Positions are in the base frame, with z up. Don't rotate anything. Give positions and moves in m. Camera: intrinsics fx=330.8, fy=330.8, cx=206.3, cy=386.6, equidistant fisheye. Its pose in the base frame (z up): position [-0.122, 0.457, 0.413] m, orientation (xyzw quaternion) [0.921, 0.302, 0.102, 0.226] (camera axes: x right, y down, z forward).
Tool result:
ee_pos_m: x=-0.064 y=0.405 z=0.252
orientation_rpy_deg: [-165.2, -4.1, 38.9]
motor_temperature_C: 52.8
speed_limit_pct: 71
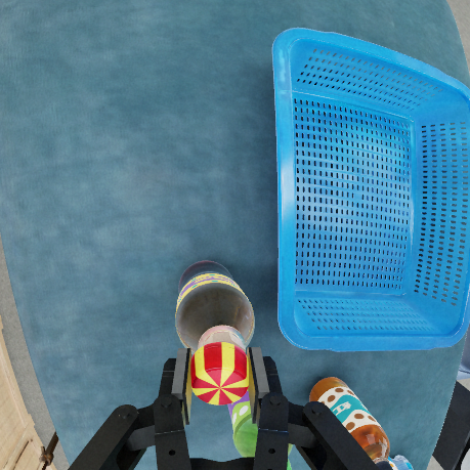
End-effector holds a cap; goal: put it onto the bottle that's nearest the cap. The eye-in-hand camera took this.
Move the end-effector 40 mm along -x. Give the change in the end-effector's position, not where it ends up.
x=-0.040 y=0.000 z=0.000

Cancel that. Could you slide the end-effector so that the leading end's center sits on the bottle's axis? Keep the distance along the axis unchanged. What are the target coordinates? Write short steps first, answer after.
Now at x=-0.064 y=0.405 z=0.252
Move by x=0.004 y=0.001 z=0.000
x: -0.064 + 0.004 = -0.060
y: 0.405 + 0.001 = 0.406
z: 0.252 + 0.000 = 0.252
Answer: x=-0.060 y=0.406 z=0.252
